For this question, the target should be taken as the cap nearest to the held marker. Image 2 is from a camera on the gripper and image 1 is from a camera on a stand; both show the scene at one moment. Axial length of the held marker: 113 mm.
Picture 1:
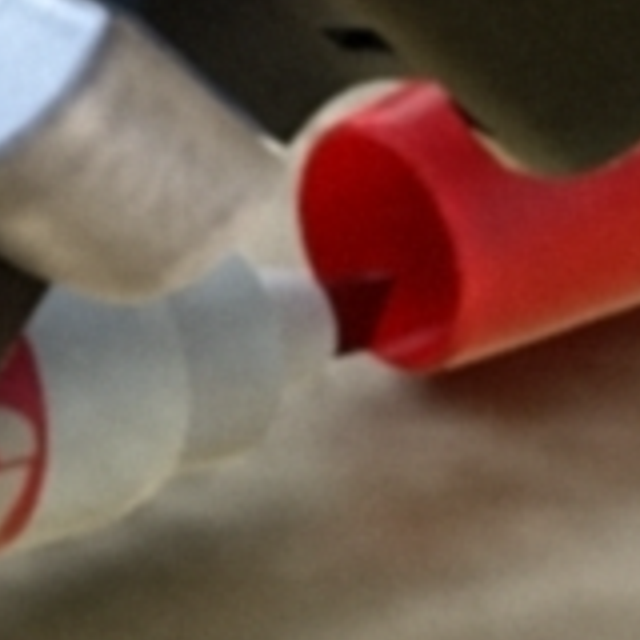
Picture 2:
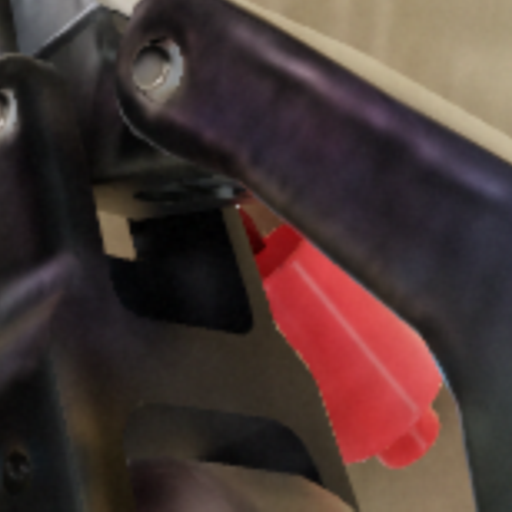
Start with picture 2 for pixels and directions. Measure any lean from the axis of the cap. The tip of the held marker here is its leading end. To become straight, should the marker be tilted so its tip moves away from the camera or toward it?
It should be tilted so its tip moves toward the camera.
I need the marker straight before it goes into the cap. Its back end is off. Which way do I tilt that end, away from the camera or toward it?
Away from the camera.
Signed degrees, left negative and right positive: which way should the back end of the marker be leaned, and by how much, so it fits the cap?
+4°
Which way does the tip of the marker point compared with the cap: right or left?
Right
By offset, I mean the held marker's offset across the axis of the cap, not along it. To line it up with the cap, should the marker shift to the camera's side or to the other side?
the camera's side
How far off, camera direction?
2.5 mm too far from the camera.
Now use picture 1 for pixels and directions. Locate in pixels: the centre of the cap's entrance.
(381, 247)
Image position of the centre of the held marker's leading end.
(384, 293)
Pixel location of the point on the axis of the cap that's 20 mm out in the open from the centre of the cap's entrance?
(112, 363)
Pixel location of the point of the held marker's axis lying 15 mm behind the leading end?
(181, 337)
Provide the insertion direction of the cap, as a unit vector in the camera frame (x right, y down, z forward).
[0.74, -0.29, 0.61]
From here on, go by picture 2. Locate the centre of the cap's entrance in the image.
(265, 258)
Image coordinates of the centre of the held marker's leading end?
(258, 248)
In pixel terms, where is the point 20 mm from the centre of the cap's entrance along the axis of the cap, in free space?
(163, 135)
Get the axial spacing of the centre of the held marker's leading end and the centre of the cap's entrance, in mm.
0.9 mm
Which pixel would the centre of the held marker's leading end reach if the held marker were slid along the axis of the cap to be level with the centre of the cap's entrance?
(262, 253)
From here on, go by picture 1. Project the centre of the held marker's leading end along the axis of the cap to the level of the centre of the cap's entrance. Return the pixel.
(395, 288)
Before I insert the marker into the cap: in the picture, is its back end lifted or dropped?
Lifted
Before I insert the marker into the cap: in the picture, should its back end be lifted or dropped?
Dropped
